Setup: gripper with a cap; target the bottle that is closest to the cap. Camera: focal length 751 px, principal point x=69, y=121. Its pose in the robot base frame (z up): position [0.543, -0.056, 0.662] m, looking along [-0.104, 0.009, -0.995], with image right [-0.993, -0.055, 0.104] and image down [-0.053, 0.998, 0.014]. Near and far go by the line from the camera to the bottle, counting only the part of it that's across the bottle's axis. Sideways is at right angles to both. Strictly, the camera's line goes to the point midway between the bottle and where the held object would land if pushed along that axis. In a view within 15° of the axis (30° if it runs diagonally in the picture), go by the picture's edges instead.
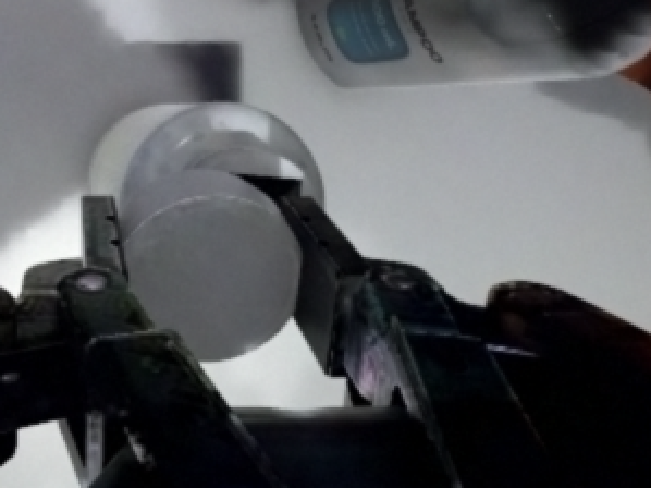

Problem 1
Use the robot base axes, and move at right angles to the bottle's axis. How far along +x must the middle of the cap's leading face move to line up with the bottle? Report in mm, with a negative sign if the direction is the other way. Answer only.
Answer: -16.0
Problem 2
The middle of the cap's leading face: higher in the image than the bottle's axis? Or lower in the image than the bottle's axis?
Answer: lower
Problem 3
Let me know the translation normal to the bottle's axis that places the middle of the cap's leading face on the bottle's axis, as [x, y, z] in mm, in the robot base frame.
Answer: [-16.0, -4.9, 0.0]
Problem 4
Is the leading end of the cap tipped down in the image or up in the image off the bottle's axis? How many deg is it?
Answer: up, 20°
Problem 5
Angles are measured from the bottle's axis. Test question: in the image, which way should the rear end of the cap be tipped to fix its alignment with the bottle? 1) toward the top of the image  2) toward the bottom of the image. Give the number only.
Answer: 1
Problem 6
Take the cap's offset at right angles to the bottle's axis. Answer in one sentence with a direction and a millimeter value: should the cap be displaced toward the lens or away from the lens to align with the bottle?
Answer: It should be displaced 12.6 mm away from the lens.
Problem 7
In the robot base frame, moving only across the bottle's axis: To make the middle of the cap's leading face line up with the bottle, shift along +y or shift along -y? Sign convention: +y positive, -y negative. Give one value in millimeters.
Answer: -4.9
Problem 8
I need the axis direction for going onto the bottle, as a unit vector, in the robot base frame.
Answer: [0.00, 0.00, -1.00]
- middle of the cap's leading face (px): x=195, y=243
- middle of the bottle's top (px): x=255, y=219
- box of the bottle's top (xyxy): [187, 151, 320, 288]
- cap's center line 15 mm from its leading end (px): x=207, y=279
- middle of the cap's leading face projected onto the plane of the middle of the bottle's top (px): x=187, y=238
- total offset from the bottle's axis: 16.7 mm
